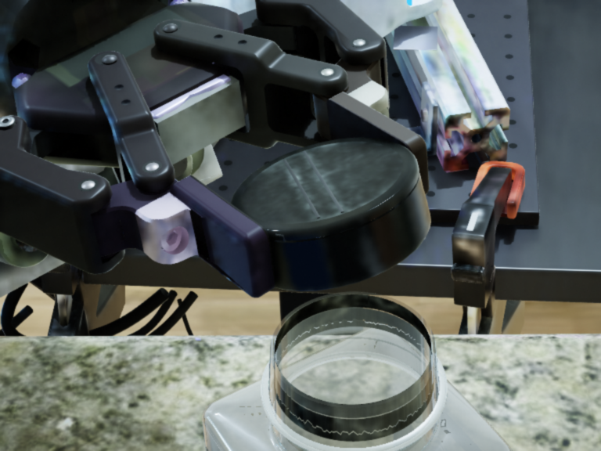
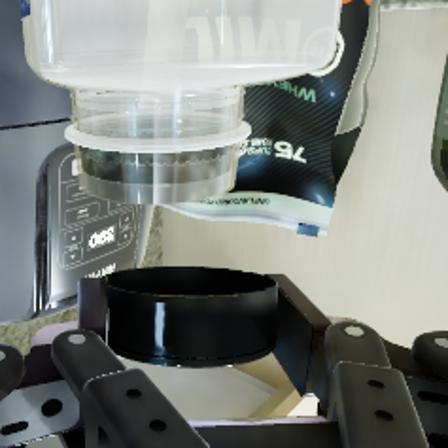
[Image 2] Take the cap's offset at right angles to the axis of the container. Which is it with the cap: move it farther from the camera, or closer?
Move it farther from the camera, 12.6 mm.
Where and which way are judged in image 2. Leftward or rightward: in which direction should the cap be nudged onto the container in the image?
Leftward
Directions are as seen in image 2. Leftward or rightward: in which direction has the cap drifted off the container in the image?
Rightward
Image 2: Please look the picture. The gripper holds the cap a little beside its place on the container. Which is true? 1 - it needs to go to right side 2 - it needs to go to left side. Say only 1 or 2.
2
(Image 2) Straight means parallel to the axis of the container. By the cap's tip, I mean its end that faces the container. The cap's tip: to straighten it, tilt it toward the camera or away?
Toward, by 16.5°.
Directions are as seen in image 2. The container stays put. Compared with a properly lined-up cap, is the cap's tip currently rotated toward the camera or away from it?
The tip is rotated 16.5° away from the camera.
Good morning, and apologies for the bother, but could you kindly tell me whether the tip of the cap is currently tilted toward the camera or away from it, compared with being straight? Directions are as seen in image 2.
Away
